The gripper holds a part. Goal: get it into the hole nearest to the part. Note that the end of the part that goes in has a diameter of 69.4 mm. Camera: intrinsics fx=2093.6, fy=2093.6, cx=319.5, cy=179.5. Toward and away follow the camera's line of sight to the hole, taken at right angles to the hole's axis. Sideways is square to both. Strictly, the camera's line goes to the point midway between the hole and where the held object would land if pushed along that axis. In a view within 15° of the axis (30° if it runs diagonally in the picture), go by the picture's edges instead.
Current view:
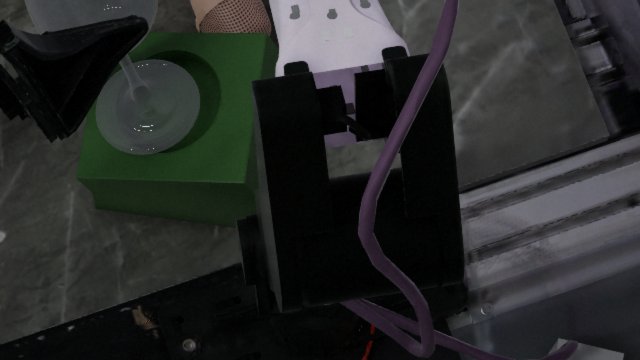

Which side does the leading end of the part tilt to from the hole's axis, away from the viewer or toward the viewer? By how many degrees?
Toward, 1 degree
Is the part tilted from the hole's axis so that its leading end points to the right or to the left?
Left
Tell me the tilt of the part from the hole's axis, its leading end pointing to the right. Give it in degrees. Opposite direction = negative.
-9
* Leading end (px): (148,108)
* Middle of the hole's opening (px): (168,101)
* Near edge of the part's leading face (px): (179,142)
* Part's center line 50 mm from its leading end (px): (129,70)
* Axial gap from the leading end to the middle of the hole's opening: 8.2 mm
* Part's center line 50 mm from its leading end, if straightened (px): (121,78)
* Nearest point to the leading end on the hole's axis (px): (163,96)
